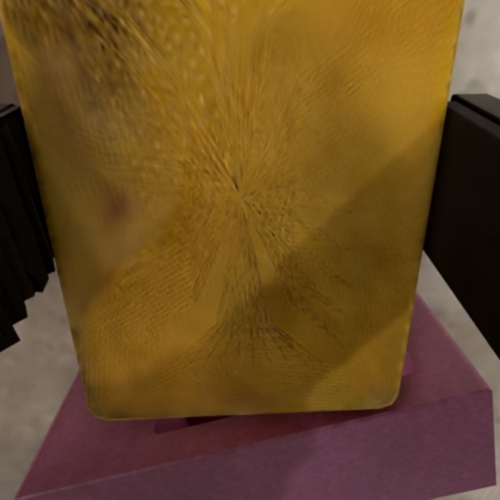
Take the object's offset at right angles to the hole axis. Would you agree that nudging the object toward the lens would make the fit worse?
Yes
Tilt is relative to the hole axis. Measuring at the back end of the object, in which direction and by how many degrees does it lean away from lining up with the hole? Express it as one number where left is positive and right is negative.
-15°
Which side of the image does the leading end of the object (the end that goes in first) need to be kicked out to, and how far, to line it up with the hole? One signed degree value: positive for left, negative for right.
-15°
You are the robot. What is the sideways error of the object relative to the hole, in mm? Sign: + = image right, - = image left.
-9.4 mm
